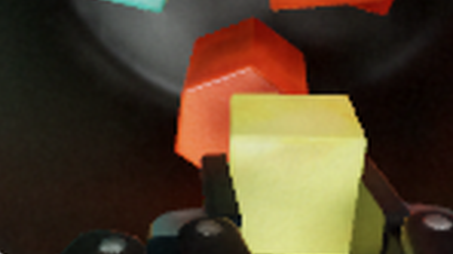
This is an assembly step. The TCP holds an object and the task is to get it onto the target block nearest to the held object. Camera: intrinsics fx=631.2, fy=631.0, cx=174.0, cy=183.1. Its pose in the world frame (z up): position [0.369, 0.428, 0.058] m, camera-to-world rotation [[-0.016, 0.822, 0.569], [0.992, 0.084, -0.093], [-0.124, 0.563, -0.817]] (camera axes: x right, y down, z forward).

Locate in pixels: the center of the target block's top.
[240, 131]

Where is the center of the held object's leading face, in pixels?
[285, 149]

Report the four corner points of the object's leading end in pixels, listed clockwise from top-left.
[230, 92], [348, 93], [334, 202], [228, 199]

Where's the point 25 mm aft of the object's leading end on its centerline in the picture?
[292, 194]

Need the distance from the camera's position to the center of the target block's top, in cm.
18.8 cm

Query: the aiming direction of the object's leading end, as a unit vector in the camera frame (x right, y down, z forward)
[0.08, -0.49, 0.87]

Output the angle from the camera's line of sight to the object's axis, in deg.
26°

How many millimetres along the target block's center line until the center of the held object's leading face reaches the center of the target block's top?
12.9 mm

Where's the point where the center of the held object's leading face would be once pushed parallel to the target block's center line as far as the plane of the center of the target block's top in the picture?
[284, 126]

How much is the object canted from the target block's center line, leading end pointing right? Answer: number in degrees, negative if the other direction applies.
-3

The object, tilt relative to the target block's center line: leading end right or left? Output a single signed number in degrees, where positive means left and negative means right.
+3

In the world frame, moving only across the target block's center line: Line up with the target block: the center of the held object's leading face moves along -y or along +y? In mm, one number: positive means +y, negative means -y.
-12.6

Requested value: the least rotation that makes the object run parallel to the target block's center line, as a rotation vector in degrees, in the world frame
[2, 5, 0]

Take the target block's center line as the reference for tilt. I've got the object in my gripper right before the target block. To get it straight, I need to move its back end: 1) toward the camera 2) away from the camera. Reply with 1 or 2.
2

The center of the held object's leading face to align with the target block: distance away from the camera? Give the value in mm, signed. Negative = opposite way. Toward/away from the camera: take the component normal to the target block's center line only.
+1.8

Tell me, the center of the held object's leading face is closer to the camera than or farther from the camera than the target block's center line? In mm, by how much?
closer, 1.8 mm

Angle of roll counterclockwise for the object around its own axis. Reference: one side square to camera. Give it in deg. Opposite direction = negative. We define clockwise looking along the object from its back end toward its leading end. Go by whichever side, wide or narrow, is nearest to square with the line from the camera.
-12

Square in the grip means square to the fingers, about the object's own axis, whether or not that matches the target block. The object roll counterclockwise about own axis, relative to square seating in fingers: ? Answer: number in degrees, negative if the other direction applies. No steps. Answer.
0
